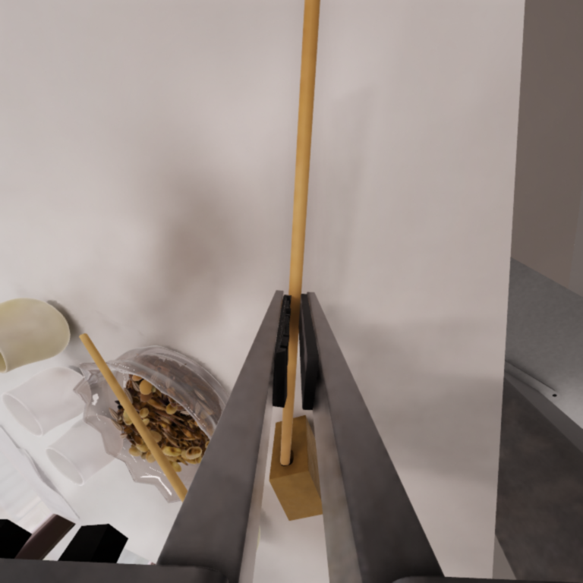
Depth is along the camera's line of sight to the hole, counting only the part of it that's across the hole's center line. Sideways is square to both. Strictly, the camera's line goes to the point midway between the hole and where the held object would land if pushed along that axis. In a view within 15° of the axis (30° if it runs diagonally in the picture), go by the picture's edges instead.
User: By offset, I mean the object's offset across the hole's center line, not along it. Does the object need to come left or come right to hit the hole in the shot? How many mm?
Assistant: Right, 1.9 mm
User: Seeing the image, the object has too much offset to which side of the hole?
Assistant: The left
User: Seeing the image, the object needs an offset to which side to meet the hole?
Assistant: The right
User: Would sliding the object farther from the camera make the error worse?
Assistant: No
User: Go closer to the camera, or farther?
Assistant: Farther.
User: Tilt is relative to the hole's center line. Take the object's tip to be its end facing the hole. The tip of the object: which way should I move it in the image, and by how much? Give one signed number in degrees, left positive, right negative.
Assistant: -16°
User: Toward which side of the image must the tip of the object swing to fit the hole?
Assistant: Right
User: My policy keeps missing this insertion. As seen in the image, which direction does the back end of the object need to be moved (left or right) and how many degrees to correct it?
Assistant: Left, 16 degrees
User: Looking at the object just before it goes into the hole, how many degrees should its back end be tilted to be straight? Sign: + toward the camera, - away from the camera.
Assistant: -16°
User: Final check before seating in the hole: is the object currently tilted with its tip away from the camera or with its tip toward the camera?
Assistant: It is tilted with its tip 16° away from the camera.
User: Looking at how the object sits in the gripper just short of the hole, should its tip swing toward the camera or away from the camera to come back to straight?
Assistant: Its tip should swing 16° toward the camera.
